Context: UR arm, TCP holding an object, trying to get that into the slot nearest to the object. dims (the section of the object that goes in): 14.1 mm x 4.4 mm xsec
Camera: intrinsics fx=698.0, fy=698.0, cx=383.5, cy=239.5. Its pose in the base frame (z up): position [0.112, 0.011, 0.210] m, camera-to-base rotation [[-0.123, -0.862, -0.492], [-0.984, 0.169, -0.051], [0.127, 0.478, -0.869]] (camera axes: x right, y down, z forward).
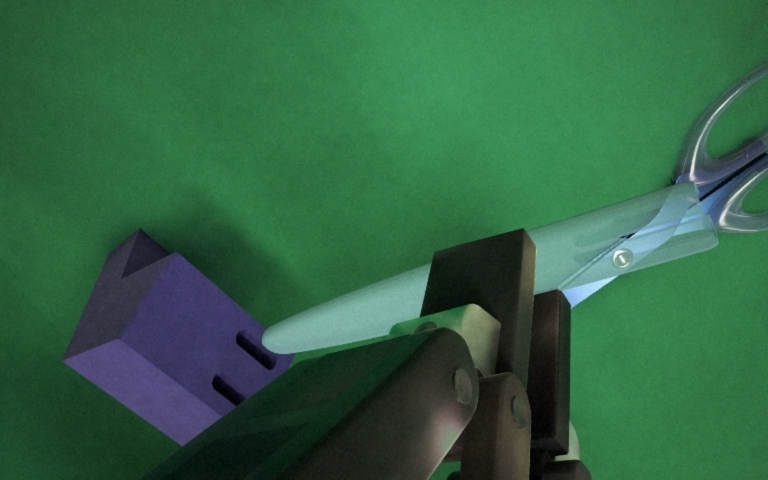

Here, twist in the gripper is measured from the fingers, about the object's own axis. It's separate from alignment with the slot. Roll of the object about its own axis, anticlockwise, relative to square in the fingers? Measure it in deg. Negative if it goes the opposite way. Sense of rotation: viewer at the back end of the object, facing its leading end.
0
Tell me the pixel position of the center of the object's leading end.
(265, 344)
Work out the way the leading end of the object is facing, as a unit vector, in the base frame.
[-0.39, 0.84, -0.39]
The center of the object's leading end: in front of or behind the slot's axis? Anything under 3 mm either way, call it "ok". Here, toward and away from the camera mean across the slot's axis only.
ok
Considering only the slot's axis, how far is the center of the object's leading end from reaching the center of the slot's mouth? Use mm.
4 mm
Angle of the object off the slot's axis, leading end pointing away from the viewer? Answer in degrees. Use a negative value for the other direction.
-10
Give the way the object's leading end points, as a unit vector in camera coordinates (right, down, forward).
[-0.82, 0.29, 0.49]
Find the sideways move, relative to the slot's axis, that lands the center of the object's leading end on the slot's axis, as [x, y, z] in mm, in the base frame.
[-0.6, 0.0, 0.5]
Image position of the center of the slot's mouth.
(256, 349)
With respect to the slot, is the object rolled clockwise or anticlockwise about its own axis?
Anticlockwise
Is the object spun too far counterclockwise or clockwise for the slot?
Counterclockwise
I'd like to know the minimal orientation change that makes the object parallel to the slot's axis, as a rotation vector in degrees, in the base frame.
[-8, -1, 6]
